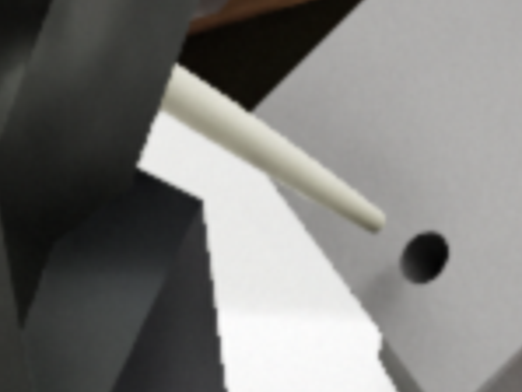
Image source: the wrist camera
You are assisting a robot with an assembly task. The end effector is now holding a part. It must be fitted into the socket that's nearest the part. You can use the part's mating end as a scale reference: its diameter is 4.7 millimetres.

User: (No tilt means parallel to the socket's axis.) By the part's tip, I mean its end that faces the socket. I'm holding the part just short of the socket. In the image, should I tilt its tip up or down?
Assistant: Down

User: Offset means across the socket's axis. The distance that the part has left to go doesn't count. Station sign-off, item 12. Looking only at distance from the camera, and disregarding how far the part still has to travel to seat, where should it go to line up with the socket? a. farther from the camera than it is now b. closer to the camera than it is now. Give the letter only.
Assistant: b

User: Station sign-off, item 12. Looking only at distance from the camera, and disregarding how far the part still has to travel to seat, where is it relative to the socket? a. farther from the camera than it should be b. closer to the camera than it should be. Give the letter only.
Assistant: a

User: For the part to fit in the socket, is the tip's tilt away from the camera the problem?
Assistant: Yes

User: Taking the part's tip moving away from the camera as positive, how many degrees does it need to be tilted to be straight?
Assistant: -6°
